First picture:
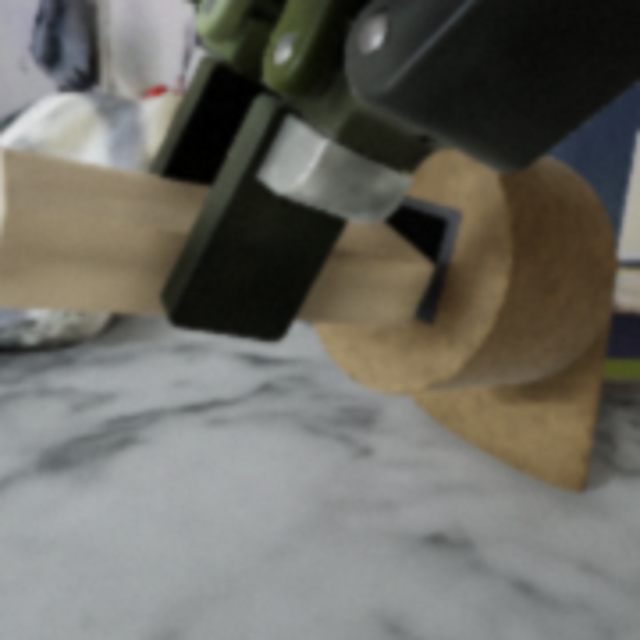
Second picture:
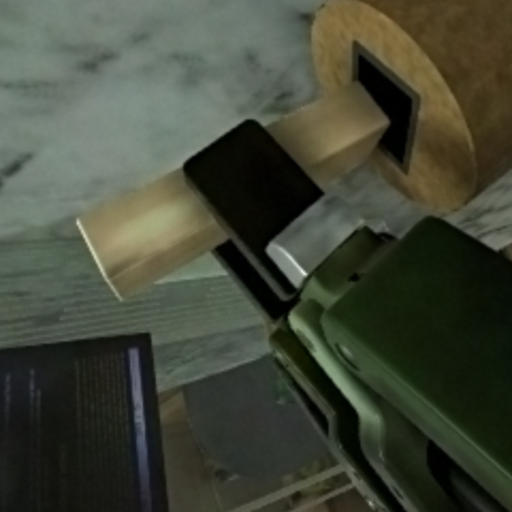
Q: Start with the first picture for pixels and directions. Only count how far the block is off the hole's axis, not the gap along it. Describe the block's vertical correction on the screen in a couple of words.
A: Move it up
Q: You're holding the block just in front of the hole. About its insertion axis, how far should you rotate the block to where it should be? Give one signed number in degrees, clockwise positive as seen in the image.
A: -13°
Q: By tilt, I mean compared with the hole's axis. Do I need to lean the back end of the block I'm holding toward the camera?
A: Yes.
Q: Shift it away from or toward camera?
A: Away
